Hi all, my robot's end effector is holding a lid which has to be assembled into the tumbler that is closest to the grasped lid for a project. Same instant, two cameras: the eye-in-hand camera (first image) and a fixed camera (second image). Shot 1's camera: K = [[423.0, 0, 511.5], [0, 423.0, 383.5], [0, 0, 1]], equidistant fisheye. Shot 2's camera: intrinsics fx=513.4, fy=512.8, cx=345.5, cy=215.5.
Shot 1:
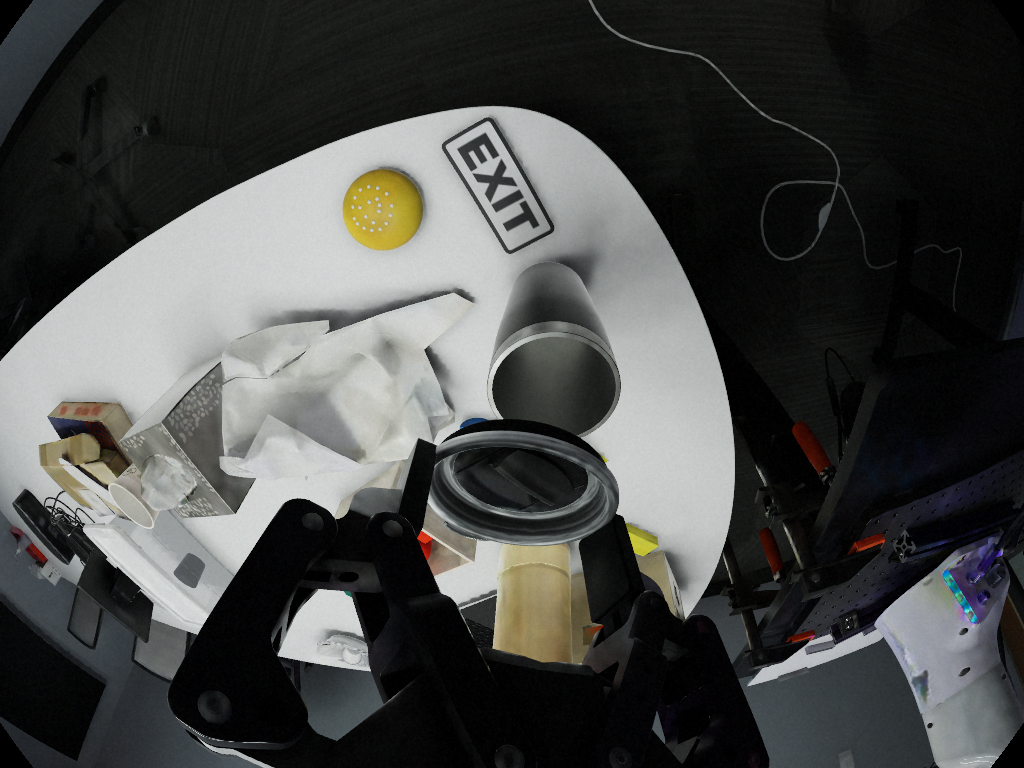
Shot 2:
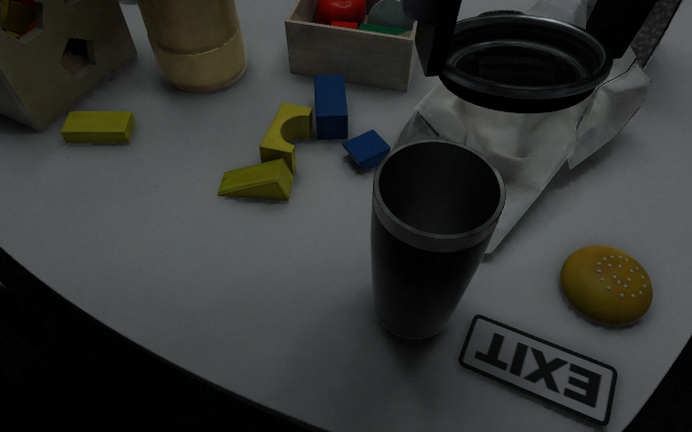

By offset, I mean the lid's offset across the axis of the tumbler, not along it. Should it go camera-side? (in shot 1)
No.

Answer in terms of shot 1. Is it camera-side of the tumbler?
Yes.

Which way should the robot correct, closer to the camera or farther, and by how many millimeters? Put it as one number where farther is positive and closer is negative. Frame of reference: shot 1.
+14 mm

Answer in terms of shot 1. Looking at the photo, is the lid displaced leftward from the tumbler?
Yes

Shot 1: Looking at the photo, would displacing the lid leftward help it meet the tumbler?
No

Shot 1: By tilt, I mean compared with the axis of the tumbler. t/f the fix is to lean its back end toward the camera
true

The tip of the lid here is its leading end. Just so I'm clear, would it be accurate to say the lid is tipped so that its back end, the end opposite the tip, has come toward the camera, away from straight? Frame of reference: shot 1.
No

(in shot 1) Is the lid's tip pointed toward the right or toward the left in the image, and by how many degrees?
Toward the right, 5°

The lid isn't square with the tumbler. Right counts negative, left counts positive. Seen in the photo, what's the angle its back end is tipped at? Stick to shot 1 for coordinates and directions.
5°
